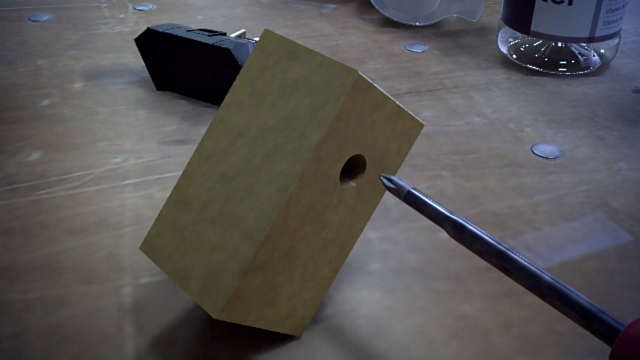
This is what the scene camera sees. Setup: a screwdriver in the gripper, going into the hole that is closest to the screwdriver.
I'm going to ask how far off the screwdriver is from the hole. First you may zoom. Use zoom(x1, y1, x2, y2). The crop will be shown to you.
zoom(290, 90, 460, 260)
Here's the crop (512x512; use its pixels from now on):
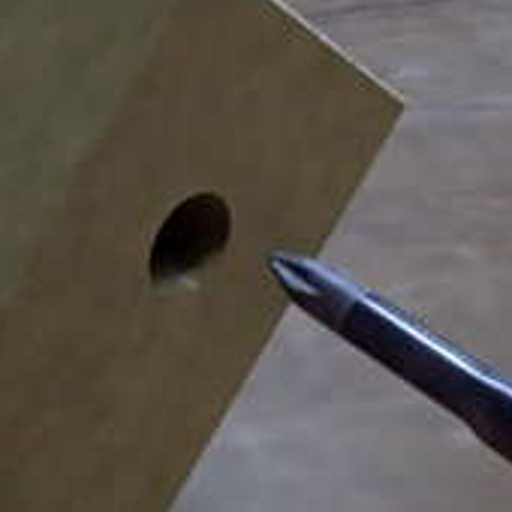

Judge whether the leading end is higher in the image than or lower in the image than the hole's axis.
Higher

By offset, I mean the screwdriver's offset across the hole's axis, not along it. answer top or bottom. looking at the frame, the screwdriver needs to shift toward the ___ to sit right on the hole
bottom

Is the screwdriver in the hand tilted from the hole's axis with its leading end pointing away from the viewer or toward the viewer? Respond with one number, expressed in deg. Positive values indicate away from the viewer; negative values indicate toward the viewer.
-2

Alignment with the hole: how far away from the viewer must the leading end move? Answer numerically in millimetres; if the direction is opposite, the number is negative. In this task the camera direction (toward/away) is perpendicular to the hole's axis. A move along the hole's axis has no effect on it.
-0.5

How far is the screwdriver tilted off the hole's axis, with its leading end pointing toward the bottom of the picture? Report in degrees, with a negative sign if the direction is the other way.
-3

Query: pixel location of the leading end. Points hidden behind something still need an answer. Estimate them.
[273, 259]

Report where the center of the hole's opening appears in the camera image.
[190, 244]

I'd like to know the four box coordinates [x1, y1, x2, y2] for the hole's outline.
[148, 192, 230, 295]

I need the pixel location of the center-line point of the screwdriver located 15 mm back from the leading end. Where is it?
[393, 339]

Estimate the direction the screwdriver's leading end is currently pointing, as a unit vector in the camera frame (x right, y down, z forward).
[-0.66, -0.48, 0.59]

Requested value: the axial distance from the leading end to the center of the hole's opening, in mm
8.8

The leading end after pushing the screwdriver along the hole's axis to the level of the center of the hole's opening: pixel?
[207, 221]

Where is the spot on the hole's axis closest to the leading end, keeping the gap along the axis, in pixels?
[256, 283]

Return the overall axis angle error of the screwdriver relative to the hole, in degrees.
4
